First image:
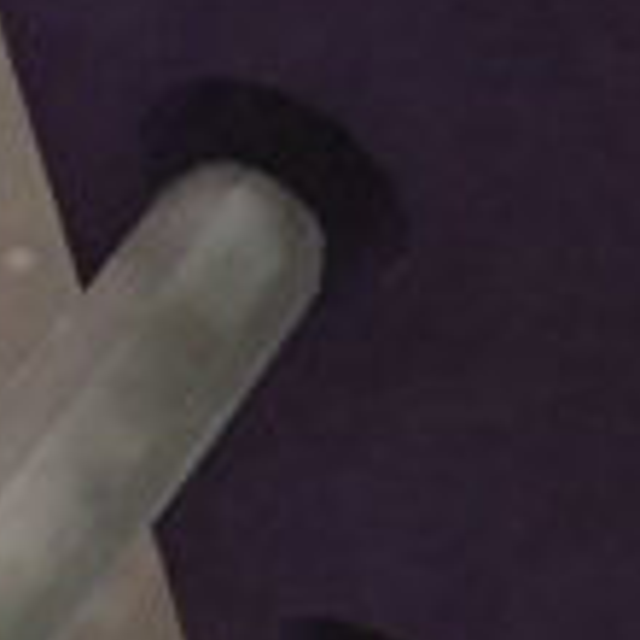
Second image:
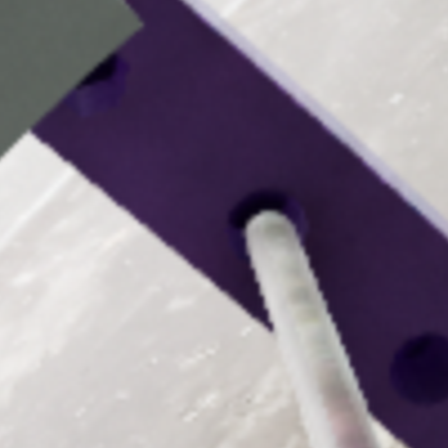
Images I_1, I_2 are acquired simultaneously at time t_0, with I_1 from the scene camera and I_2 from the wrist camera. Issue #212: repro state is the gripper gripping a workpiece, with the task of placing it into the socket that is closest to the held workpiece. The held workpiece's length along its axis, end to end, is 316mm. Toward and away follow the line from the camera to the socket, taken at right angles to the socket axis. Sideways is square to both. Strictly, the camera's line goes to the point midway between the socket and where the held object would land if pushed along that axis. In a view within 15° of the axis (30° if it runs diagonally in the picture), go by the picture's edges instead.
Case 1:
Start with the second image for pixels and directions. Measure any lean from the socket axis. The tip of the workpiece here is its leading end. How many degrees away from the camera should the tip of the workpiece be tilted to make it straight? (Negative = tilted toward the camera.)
4°

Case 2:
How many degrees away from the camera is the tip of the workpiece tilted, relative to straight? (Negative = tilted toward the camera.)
-4°
